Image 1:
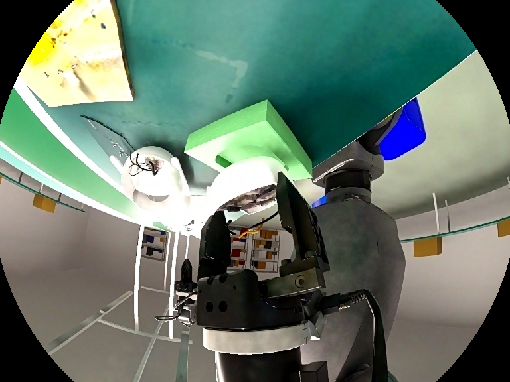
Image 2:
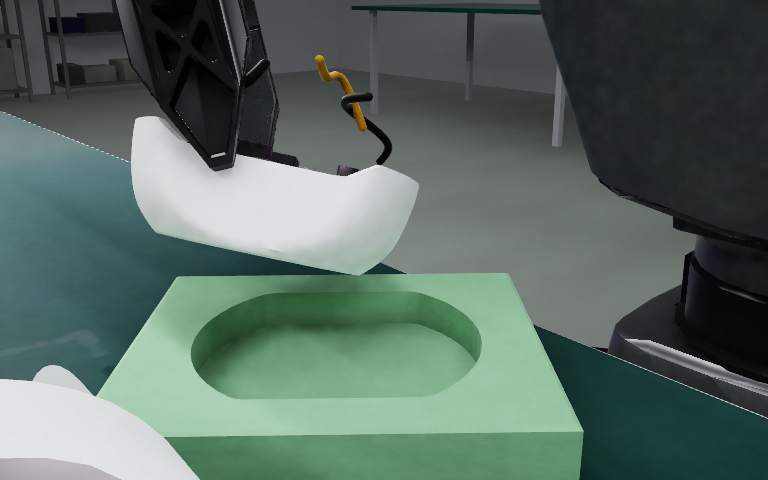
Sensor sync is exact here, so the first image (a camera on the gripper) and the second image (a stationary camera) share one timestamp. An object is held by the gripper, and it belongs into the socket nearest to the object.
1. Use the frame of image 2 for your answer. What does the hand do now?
Swing the object's tail end 15° left and 19° towards the camera, pivoting on its leading end. Shift the object 21.1 mm right and 13.4 mm towards the camera. Then guide it straight in.
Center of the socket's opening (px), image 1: (252, 165)
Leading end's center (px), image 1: (246, 174)
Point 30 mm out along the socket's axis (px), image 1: (249, 191)
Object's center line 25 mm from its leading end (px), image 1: (255, 198)
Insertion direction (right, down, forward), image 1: [0.08, -0.95, 0.31]
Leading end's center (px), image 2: (259, 254)
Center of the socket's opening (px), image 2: (337, 337)
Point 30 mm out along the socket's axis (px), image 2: (335, 236)
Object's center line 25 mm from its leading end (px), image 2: (278, 169)
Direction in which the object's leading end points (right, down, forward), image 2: [-0.21, 0.98, -0.04]
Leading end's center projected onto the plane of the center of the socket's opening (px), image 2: (263, 322)
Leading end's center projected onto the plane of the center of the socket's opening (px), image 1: (248, 154)
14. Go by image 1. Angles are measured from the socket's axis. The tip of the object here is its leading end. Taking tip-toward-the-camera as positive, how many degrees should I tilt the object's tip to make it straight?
2 degrees
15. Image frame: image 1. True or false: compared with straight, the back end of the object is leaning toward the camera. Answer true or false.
true
